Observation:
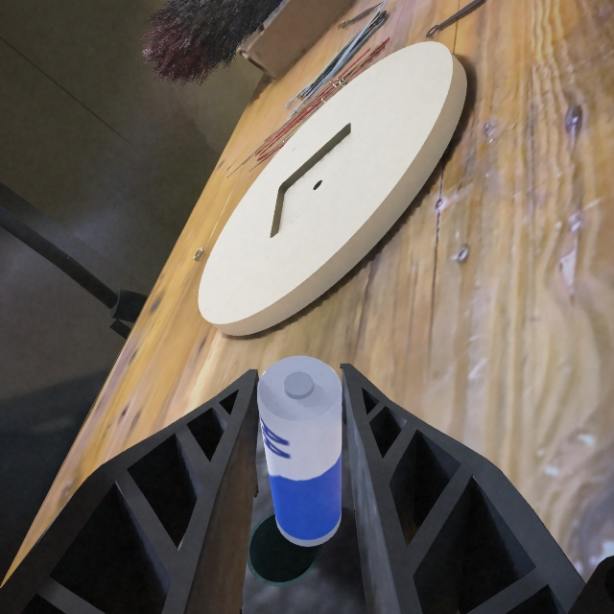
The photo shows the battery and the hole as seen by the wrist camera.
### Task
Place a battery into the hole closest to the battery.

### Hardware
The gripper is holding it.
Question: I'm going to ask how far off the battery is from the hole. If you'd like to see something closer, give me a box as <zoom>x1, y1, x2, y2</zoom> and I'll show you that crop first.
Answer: <zoom>140, 324, 430, 614</zoom>
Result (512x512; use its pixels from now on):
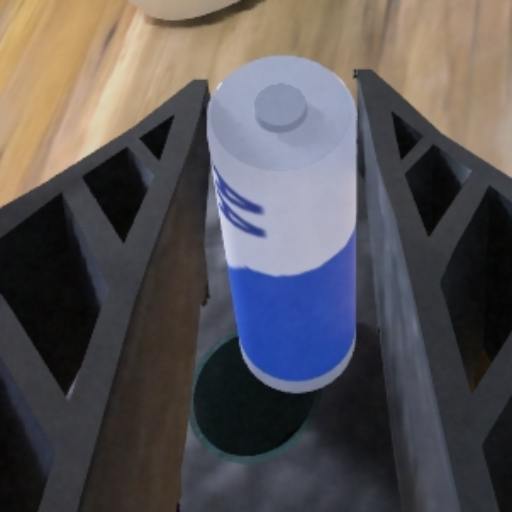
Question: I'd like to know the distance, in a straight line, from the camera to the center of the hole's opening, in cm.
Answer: 15.6 cm
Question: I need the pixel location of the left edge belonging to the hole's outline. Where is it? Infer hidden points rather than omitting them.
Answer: (193, 398)
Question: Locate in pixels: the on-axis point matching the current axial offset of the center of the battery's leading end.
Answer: (248, 383)
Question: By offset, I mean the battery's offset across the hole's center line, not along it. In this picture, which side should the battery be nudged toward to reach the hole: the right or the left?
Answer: It should be nudged toward the left.
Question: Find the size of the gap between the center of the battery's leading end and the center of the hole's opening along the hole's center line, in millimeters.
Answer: 2.2 mm
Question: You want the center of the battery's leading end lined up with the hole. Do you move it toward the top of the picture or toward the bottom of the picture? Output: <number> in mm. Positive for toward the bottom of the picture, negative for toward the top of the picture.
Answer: 4.9
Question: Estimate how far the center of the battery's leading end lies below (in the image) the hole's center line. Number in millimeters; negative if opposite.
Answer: -4.9
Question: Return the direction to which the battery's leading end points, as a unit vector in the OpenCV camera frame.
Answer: [0.04, 0.67, 0.74]
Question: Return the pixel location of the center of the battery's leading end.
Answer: (297, 339)
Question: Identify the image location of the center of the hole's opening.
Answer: (253, 390)
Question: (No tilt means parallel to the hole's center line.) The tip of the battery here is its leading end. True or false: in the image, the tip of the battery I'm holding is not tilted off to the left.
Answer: False
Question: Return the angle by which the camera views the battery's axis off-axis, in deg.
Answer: 25.0 degrees
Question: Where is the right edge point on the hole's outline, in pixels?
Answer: (316, 383)
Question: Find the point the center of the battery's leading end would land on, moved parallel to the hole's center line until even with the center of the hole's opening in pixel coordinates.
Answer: (302, 347)
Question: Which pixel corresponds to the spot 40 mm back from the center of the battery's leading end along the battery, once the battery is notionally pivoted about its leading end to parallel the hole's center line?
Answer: (187, 166)
